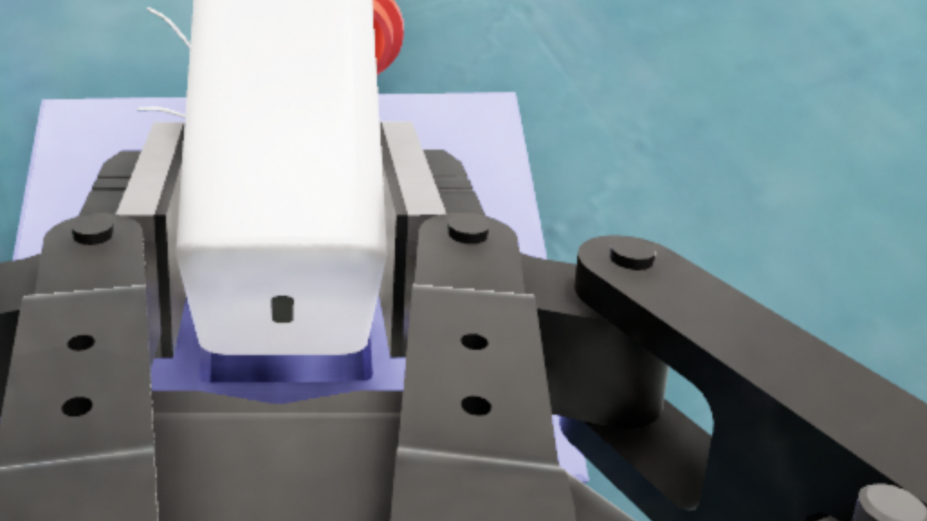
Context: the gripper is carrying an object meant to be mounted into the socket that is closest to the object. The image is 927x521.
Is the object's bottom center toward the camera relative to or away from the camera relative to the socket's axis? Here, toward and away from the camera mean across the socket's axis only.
Away

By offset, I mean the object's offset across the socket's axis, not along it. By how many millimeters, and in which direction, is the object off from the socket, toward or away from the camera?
2.7 mm away from the camera

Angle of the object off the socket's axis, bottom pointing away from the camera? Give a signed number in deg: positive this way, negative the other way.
+3

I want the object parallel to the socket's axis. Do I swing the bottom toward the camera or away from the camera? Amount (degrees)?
Toward, 3°

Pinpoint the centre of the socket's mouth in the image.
(284, 248)

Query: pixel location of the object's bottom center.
(283, 226)

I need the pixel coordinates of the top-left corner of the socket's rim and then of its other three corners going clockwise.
(210, 137), (357, 135), (373, 381), (198, 383)

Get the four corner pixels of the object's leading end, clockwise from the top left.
(221, 114), (346, 114), (356, 356), (210, 356)

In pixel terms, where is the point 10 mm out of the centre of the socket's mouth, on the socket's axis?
(284, 225)

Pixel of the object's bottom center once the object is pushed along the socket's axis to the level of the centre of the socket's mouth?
(284, 236)
